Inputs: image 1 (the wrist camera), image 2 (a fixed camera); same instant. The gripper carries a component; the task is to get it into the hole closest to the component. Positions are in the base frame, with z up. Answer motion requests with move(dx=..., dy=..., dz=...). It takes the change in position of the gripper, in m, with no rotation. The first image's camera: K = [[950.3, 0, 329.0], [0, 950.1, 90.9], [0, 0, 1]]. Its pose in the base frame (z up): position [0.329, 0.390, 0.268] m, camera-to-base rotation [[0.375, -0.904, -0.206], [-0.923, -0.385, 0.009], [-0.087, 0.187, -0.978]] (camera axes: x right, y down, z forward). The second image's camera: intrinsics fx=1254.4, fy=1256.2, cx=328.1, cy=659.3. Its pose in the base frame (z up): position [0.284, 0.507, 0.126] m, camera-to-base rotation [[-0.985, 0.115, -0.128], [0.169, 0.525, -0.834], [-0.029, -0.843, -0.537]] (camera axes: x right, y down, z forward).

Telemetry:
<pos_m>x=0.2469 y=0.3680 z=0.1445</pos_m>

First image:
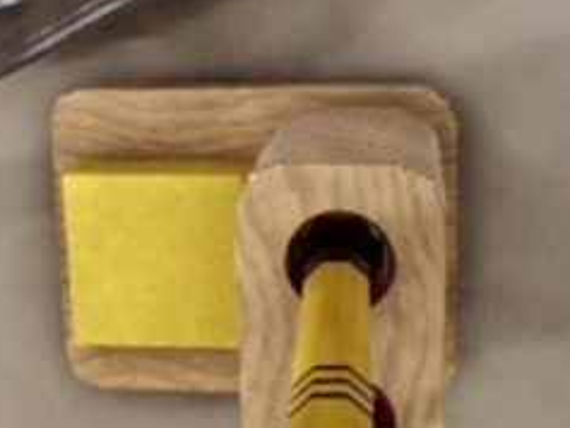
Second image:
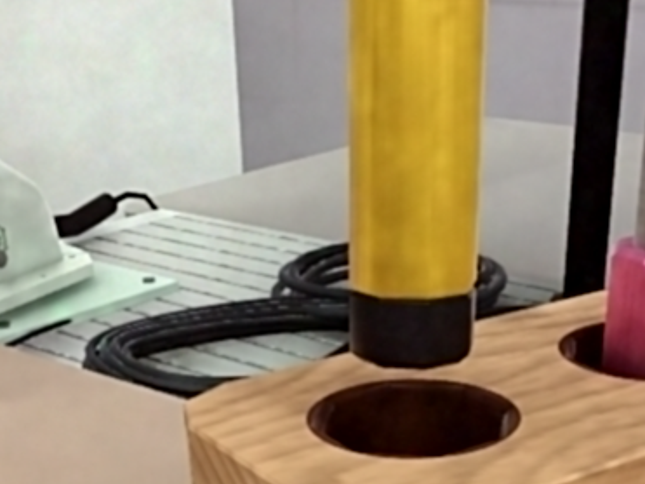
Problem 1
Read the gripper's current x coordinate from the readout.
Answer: 0.2469 m
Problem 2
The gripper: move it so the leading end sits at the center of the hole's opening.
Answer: move(dx=-0.0002, dy=-0.0001, dz=-0.0070)
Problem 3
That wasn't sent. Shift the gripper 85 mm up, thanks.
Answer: move(dx=0.0000, dy=0.0000, dz=0.0850)
